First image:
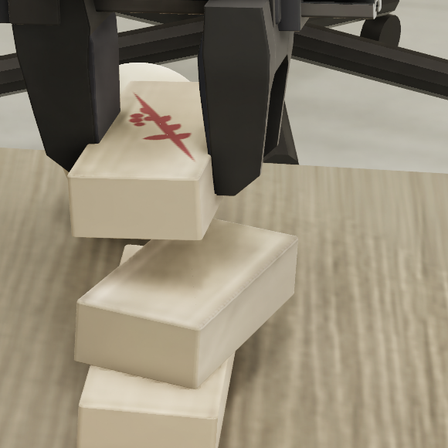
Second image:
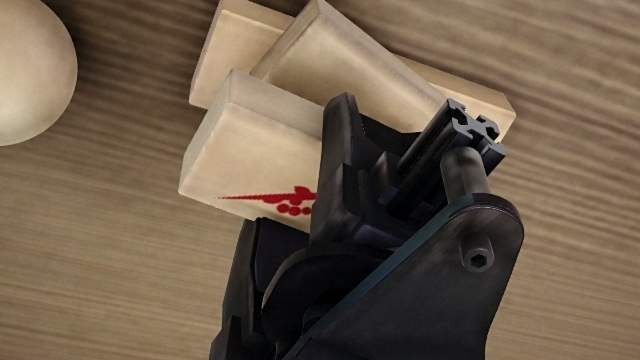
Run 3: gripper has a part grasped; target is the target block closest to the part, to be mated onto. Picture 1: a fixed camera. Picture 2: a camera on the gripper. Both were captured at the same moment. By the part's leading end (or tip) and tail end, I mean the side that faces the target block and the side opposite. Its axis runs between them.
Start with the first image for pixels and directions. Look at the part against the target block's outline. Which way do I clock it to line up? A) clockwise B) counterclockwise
A

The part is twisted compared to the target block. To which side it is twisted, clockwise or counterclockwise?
Counterclockwise

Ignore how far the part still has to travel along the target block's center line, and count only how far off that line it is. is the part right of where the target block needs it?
no

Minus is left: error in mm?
-7 mm

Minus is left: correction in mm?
7 mm

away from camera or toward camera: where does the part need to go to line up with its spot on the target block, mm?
toward camera, 13 mm

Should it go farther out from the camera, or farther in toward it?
Farther in toward the camera, 13 mm.

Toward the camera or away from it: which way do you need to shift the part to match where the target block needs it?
Toward

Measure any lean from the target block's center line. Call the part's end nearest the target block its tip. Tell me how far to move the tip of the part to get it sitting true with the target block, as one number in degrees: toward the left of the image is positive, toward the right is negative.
7°

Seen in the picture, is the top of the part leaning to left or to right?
left

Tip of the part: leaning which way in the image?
Right
